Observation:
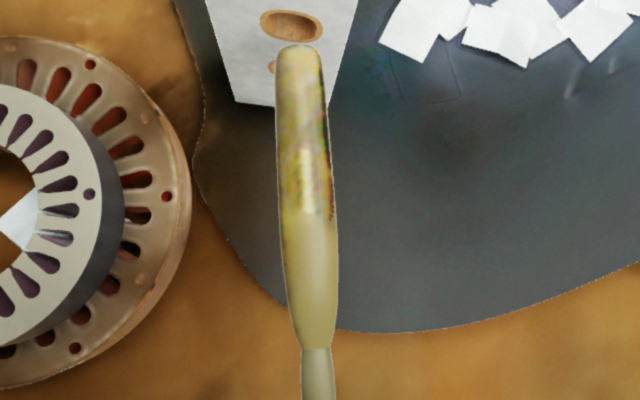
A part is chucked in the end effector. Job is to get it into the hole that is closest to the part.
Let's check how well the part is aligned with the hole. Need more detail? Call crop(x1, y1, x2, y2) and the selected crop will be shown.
crop(150, 0, 400, 250)
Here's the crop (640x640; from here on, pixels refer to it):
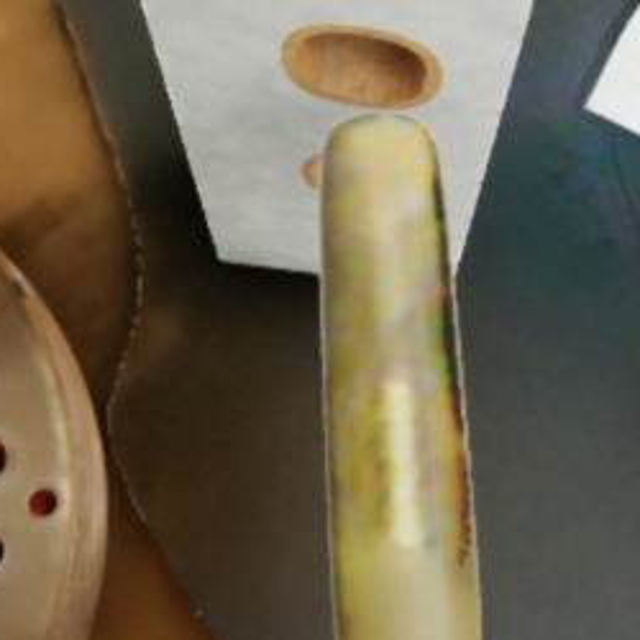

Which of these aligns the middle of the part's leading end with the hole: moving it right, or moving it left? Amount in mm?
left, 2 mm

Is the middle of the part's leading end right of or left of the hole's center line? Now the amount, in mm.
right, 2 mm

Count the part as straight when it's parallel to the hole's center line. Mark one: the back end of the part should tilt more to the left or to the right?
left

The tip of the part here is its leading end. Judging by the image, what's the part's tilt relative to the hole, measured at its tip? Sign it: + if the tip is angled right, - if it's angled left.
-9°

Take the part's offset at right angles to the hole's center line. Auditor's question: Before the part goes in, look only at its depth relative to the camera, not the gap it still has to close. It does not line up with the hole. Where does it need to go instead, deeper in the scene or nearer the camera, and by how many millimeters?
Deeper in the scene, 4 mm
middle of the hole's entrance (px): (361, 69)
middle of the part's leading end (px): (377, 130)
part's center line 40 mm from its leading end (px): (400, 530)
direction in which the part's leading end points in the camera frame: [-0.06, -0.99, 0.14]
